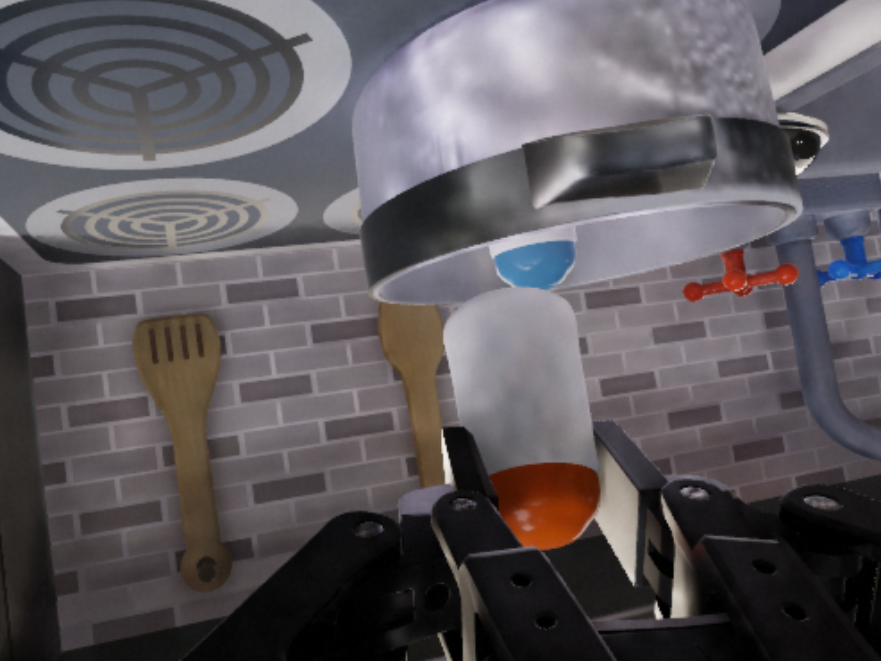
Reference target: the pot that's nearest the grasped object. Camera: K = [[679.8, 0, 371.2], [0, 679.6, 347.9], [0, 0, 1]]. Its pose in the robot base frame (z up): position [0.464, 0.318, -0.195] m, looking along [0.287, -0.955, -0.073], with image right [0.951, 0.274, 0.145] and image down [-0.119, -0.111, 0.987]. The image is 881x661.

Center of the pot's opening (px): x=567, y=265
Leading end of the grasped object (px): x=506, y=319
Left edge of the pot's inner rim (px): x=386, y=299
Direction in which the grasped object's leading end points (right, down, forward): [-0.04, -0.86, 0.51]
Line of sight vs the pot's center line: 82°
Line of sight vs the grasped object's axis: 58°
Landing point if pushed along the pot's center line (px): x=497, y=261

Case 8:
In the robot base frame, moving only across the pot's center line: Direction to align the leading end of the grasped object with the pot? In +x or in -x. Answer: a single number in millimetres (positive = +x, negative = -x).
+32.8

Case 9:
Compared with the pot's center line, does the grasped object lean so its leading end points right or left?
Left

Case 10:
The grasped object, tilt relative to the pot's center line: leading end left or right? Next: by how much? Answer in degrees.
Left, 2°

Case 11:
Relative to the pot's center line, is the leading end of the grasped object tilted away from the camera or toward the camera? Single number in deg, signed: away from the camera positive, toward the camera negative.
+27

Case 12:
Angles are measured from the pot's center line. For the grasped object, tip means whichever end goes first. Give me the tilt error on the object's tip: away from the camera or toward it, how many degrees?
Away from the camera, 27°

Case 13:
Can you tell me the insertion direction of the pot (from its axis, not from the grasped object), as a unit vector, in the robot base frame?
[0.00, 0.00, -1.00]

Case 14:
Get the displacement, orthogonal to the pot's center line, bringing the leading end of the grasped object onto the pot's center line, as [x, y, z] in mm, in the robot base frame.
[32.8, -17.4, 0.0]

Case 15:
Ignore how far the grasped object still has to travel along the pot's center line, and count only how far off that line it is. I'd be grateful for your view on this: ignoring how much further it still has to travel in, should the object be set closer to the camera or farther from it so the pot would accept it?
farther

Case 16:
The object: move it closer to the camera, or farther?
Farther

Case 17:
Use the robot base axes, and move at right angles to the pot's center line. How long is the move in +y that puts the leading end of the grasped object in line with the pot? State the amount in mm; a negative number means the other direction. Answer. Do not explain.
-17.4

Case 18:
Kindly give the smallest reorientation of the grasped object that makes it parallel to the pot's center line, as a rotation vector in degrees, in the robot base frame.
[24, 12, 0]

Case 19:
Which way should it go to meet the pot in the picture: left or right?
Right
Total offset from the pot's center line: 37.1 mm
